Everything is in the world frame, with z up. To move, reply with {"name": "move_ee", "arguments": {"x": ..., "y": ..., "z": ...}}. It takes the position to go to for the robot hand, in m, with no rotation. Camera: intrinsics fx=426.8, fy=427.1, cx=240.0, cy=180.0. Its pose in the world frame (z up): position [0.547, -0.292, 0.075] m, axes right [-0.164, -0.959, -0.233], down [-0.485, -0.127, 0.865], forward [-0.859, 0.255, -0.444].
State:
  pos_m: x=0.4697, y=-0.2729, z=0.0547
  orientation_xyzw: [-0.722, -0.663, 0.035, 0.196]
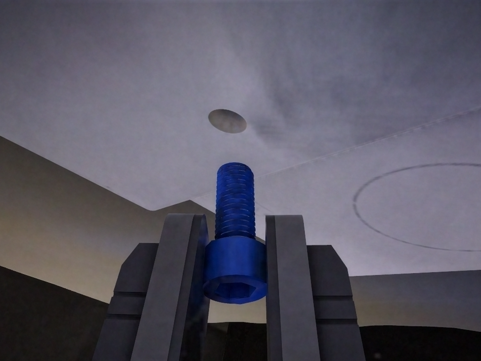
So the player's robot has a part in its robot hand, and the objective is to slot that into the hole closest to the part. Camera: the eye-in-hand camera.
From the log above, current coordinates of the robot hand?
x=0.4697, y=-0.2729, z=0.0547

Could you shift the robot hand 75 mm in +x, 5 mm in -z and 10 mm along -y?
{"name": "move_ee", "arguments": {"x": 0.5447, "y": -0.2829, "z": 0.0497}}
